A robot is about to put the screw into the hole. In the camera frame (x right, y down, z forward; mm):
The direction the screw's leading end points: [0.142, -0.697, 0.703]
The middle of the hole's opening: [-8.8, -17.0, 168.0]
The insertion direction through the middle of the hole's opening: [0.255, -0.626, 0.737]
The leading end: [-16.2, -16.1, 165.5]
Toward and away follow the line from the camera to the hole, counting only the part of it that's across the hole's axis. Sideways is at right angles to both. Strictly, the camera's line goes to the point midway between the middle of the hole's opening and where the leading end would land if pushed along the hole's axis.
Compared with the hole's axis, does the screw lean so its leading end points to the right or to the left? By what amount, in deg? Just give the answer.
8° left
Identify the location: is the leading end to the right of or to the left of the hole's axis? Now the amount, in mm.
6.3 mm left
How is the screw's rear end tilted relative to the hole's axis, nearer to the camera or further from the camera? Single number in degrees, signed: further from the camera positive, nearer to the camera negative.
1
